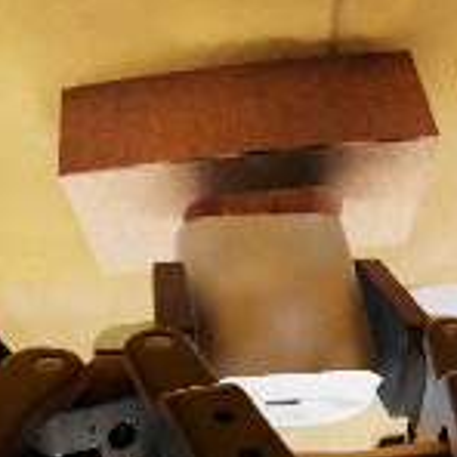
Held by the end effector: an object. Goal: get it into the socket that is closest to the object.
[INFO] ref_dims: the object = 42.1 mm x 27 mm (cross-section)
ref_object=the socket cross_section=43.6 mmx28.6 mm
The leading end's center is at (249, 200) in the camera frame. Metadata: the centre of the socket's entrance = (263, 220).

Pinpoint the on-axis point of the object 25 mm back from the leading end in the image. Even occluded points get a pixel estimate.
(263, 278)

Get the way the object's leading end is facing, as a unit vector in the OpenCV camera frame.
[-0.07, -0.86, 0.51]

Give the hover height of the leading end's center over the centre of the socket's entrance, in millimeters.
0.2

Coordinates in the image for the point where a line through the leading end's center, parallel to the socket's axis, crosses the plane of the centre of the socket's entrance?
(249, 199)

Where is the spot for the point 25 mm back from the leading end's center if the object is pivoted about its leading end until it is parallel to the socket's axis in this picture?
(261, 285)

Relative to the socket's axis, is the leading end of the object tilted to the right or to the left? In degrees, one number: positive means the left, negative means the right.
1.6

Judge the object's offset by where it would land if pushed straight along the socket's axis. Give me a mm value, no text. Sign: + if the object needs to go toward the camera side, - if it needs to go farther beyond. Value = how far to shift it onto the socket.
-11.2

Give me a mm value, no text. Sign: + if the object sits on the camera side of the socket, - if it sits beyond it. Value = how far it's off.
11.2

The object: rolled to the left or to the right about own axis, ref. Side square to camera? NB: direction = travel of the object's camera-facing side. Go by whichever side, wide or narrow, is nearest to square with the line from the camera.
Right

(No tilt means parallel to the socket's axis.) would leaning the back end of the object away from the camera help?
yes

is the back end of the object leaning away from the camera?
no

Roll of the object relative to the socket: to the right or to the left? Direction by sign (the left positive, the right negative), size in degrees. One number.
-9.4

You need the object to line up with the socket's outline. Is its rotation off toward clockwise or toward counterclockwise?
It's off toward clockwise.
